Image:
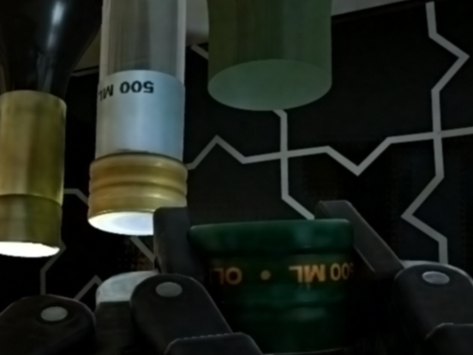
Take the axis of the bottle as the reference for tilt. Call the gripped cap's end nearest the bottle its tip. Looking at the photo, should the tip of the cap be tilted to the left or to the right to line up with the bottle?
To the right.
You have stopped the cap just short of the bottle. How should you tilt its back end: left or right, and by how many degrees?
Left, 2.0°
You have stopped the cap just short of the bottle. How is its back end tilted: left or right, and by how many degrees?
Right, 2.0°
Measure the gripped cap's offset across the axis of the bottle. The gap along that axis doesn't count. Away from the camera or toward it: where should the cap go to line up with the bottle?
Away from it
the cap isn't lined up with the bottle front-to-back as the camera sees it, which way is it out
forward, toward the camera
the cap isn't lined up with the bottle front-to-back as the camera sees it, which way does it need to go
back, away from the camera
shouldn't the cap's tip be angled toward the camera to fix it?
no
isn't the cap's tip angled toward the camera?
yes
